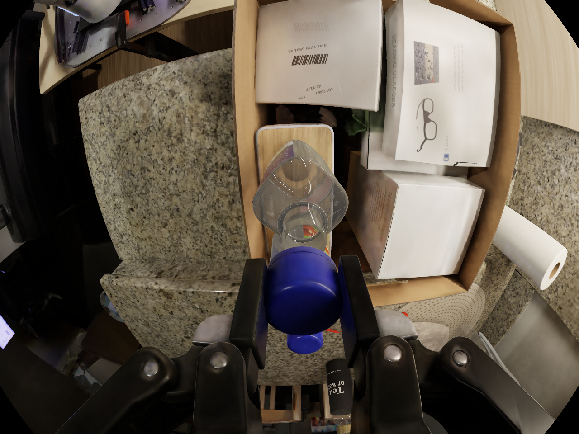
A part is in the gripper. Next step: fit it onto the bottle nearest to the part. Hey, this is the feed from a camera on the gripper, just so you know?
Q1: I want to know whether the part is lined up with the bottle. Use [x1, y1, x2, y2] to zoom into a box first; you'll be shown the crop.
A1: [210, 150, 360, 300]
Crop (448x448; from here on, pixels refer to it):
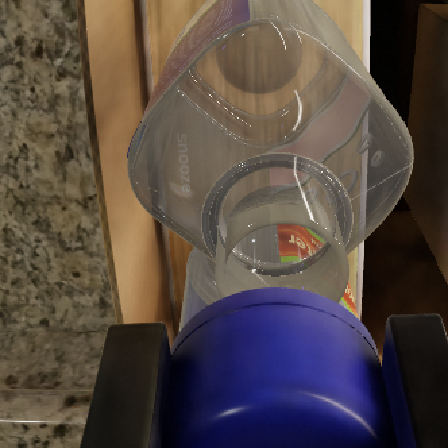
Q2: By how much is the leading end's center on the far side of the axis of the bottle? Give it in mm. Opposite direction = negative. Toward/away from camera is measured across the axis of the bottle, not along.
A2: -4
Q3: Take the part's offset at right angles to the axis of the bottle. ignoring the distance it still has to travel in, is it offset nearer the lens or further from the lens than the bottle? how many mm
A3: nearer the lens, 4 mm
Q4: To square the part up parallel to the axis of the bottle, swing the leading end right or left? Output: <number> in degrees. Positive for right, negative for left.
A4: -1
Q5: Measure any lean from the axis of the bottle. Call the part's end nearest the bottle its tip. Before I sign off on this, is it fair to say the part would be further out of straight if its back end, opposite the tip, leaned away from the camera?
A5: No
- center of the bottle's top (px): [282, 275]
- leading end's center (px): [273, 376]
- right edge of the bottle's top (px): [350, 269]
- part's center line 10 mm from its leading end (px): [274, 423]
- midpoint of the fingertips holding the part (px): [273, 368]
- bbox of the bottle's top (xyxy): [215, 215, 349, 329]
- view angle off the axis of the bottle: 32°
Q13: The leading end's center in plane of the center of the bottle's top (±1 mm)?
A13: no
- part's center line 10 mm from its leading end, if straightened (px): [276, 425]
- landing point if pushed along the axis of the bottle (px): [265, 259]
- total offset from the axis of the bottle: 5 mm
